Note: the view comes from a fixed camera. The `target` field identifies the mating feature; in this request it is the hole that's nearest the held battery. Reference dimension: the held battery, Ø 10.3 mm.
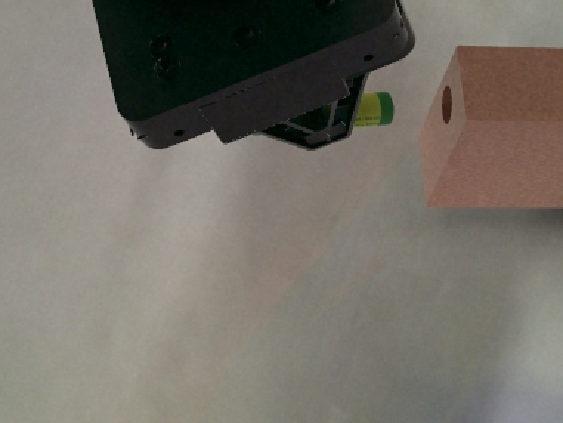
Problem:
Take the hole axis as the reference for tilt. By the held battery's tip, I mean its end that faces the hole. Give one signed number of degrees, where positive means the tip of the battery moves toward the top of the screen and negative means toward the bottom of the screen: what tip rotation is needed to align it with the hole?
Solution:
-5
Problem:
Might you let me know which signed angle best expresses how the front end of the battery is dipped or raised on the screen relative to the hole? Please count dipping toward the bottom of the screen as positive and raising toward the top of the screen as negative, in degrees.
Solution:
-5°
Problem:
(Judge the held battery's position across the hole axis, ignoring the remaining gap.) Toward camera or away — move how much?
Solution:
7.7 mm toward the camera.
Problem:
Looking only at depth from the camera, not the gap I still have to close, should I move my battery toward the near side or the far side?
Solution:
Toward the near side.
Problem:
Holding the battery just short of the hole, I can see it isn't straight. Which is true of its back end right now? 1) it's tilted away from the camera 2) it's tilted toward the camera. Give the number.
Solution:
2
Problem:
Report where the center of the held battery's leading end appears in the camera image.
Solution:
[391, 107]
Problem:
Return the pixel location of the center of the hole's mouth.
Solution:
[446, 104]
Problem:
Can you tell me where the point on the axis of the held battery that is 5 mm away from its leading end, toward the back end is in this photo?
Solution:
[375, 109]
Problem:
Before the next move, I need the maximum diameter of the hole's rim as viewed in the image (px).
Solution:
39
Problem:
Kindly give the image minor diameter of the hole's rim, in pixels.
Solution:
10
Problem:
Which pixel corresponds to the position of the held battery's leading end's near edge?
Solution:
[397, 107]
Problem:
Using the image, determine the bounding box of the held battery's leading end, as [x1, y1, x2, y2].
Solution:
[384, 90, 397, 124]
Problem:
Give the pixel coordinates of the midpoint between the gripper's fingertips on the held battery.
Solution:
[324, 115]
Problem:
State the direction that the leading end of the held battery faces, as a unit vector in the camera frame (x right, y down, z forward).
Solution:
[0.94, -0.09, 0.33]
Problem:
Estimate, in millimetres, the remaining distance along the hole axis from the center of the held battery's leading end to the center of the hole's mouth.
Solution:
15.0 mm
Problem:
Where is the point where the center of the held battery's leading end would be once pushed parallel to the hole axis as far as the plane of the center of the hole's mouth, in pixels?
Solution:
[440, 108]
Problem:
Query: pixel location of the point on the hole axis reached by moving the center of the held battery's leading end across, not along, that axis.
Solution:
[397, 103]
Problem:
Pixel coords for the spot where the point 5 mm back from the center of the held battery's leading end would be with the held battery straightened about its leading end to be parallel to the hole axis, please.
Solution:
[374, 107]
